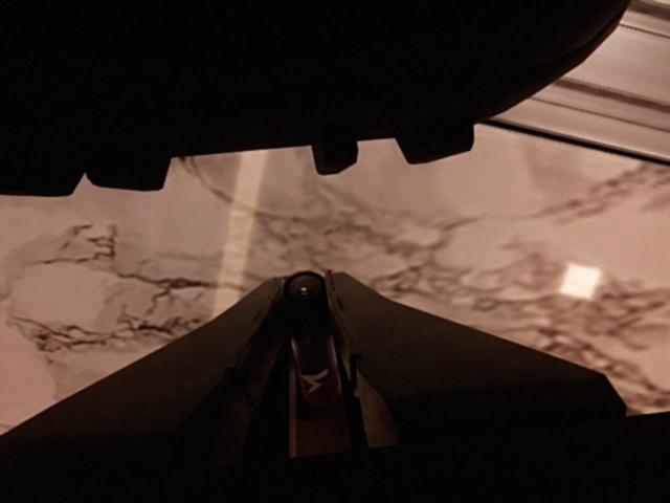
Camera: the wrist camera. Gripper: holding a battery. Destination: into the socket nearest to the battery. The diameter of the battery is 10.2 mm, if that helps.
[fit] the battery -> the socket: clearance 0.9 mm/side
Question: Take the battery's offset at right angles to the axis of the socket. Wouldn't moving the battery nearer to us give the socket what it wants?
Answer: Yes

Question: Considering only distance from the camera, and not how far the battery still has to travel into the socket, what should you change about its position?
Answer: Move it closer to the camera

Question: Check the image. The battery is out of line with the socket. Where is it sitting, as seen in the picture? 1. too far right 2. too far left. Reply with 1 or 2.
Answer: 1

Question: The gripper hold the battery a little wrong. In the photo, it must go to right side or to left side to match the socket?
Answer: Left side
